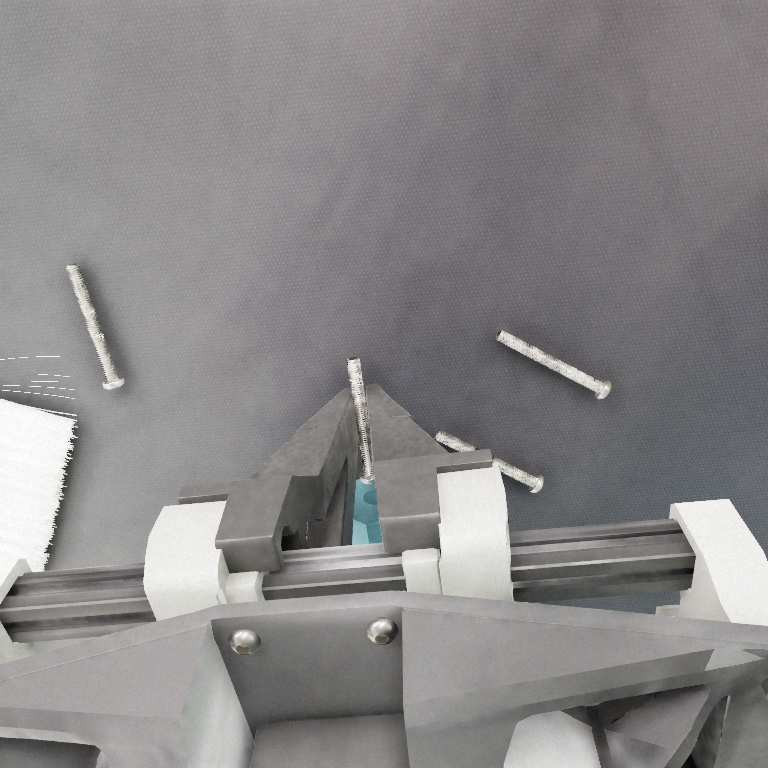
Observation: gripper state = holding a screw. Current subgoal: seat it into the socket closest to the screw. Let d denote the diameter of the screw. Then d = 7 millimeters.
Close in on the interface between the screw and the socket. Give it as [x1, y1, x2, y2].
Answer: [290, 350, 460, 520]
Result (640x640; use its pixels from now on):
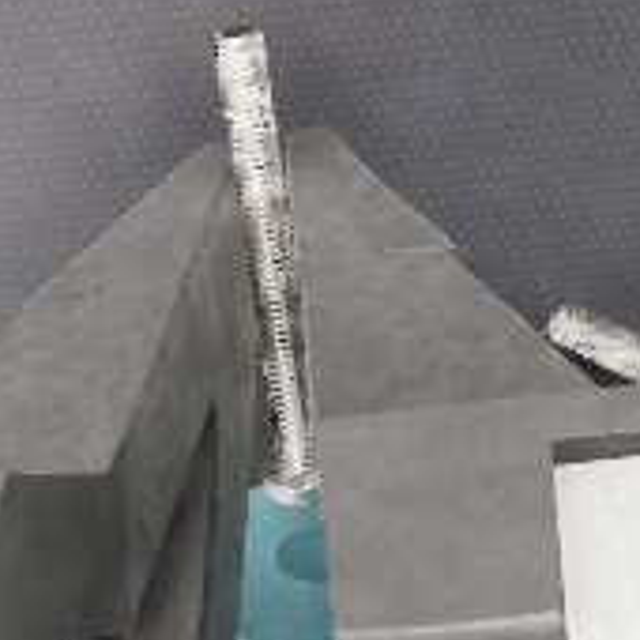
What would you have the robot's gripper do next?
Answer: Tilt the screw's tail end 3° away from the camera, pivoting on its leading end. Move the screw 0.15 cm right and 0.15 cm towards the camera. Then guide it straight in.
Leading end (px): (306, 493)
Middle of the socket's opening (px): (333, 550)
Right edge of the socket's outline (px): (392, 541)
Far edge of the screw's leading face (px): (303, 471)
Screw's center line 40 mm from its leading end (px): (241, 62)
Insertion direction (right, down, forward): [0.13, 0.92, 0.36]
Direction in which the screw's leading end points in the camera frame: [0.12, 0.90, 0.41]
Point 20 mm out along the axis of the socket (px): (301, 340)
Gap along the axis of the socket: 0.50 cm
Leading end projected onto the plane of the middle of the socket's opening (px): (314, 544)
